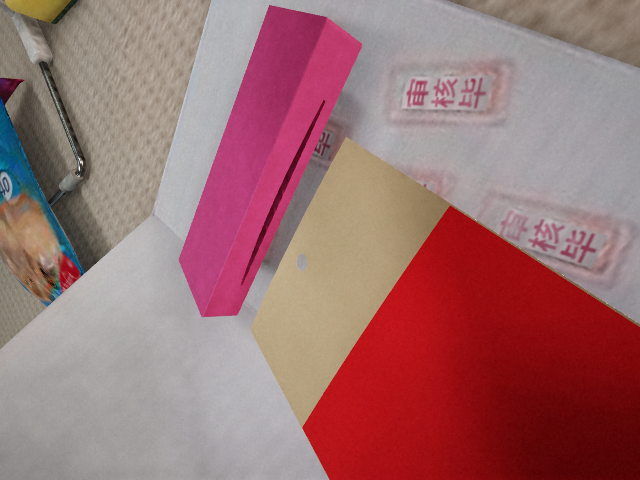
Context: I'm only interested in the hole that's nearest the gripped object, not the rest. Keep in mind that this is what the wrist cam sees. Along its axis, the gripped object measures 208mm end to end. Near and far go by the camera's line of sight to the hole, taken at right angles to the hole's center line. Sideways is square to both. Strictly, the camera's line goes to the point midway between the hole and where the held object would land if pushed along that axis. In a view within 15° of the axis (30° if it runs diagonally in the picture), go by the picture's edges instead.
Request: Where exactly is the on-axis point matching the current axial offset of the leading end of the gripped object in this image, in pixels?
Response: x=301, y=230
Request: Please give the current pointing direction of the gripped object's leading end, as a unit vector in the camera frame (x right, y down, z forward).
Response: [-0.52, -0.56, 0.64]
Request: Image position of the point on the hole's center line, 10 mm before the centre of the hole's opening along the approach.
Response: x=290, y=217
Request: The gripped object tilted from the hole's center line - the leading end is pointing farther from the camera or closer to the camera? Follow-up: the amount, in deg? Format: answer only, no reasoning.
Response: 1° closer
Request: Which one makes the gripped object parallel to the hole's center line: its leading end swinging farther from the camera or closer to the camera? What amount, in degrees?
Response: 1° farther
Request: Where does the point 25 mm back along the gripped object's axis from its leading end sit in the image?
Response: x=336, y=300
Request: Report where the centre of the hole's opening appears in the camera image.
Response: x=276, y=202
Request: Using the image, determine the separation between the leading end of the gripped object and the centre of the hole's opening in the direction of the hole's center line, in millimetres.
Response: 17.6
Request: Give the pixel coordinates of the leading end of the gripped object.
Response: x=290, y=244
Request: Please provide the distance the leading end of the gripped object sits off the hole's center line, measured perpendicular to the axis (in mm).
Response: 5.4
